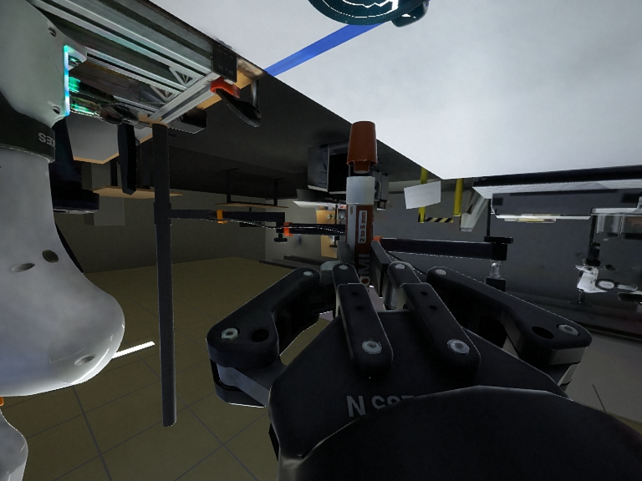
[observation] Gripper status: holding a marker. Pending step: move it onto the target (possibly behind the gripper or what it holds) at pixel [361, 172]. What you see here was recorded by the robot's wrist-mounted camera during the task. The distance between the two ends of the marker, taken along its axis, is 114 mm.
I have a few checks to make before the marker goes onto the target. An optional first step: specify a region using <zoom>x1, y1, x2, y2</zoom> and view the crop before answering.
<zoom>320, 160, 420, 260</zoom>
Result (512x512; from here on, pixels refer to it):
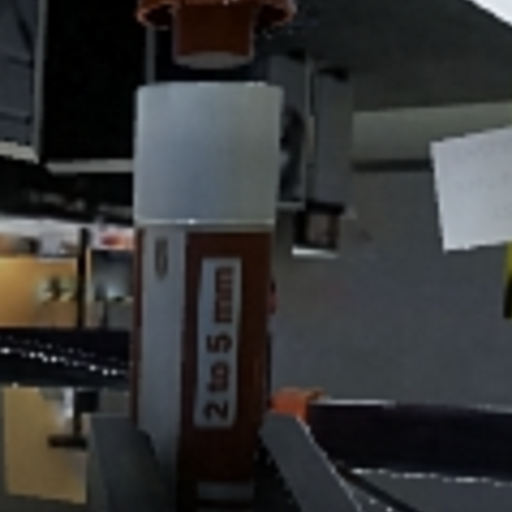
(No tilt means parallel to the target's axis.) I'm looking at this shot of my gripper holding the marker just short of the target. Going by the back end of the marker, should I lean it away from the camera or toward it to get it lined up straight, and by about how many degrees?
Toward the camera, 6°
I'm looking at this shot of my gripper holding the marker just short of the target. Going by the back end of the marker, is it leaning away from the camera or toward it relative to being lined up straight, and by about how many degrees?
Away from the camera, 6°
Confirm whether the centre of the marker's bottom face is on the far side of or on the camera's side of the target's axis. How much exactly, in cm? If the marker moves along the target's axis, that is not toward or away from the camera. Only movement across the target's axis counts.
Hard to tell from this view: probably between 0.5 cm to the camera's side and 0.7 cm to the far side. A closer look or another angle would help.
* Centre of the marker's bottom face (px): (209, 87)
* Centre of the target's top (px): (213, 60)
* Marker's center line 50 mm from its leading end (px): (193, 480)
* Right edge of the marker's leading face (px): (282, 87)
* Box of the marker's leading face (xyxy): [136, 81, 282, 92]
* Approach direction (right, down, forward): [0.02, -1.00, -0.08]
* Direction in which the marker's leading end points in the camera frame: [0.01, -0.98, -0.18]
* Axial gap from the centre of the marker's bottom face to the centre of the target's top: 0.2 cm
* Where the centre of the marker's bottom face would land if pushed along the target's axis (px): (209, 68)
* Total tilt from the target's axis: 6 deg
